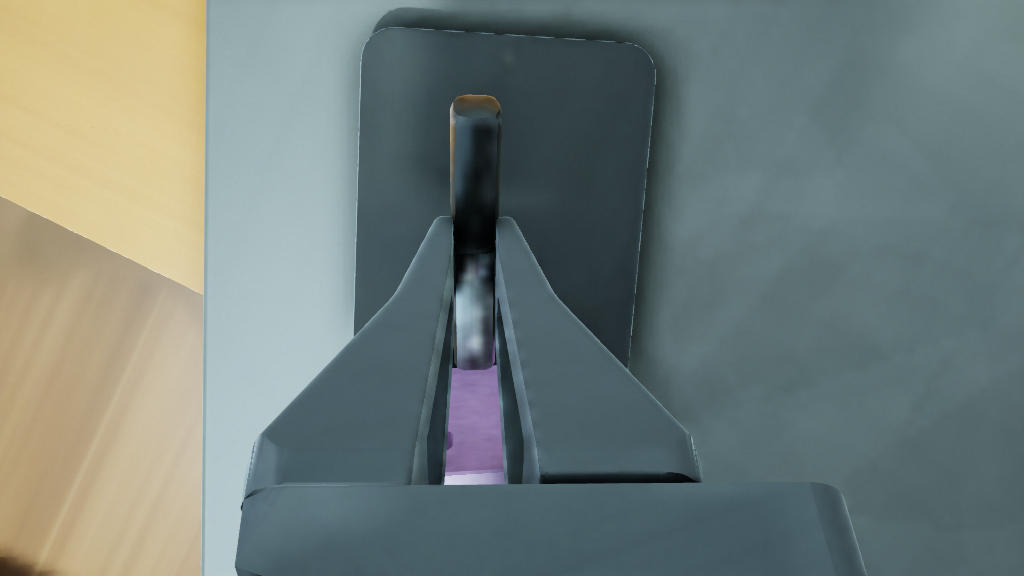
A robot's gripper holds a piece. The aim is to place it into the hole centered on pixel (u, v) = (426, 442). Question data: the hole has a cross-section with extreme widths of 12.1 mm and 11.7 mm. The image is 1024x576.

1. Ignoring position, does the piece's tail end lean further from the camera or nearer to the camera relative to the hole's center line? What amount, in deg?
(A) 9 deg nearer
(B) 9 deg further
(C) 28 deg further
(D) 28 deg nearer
D
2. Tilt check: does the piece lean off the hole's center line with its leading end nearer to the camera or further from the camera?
Further
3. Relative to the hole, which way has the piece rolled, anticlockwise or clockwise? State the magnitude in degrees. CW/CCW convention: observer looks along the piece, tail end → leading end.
Anticlockwise, 2 deg
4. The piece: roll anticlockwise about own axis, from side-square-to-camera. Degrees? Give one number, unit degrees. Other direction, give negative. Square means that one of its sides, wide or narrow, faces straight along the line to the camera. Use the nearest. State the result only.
+2
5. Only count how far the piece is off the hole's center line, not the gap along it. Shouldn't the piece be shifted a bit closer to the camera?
No
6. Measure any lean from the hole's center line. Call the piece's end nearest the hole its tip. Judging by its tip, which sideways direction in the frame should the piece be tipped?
Right
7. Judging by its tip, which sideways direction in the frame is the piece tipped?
Left
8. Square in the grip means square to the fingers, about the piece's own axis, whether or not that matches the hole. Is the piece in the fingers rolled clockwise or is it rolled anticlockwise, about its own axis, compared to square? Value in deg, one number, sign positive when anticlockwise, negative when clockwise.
+1
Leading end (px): [474, 357]
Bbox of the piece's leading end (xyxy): [454, 342, 494, 372]
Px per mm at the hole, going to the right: 4.6
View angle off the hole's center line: 68 deg
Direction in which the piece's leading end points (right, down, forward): [-0.03, 0.76, 0.65]
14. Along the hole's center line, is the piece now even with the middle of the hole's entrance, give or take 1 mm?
No
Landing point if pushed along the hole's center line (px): [480, 440]
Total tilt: 28 deg
